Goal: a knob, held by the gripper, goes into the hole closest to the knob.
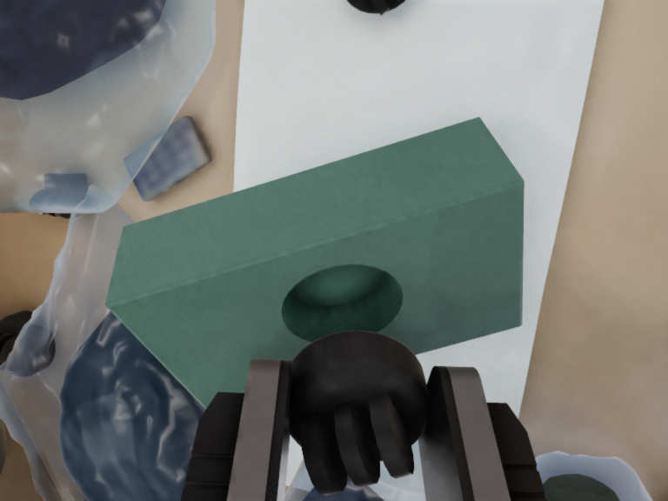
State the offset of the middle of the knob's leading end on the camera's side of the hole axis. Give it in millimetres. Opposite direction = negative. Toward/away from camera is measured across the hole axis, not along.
2

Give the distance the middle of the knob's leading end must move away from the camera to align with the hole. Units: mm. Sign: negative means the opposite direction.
2

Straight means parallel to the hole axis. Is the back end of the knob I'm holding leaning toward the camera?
Yes.

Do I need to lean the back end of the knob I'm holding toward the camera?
No.

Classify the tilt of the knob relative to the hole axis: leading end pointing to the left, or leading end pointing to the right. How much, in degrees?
Right, 6°

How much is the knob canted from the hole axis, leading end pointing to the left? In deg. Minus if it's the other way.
-6
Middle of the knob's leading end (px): (354, 381)
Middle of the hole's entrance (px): (342, 307)
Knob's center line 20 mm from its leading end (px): (359, 473)
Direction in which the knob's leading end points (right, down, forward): [0.00, -0.52, 0.86]
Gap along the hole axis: 20 mm
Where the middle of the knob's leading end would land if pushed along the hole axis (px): (339, 303)
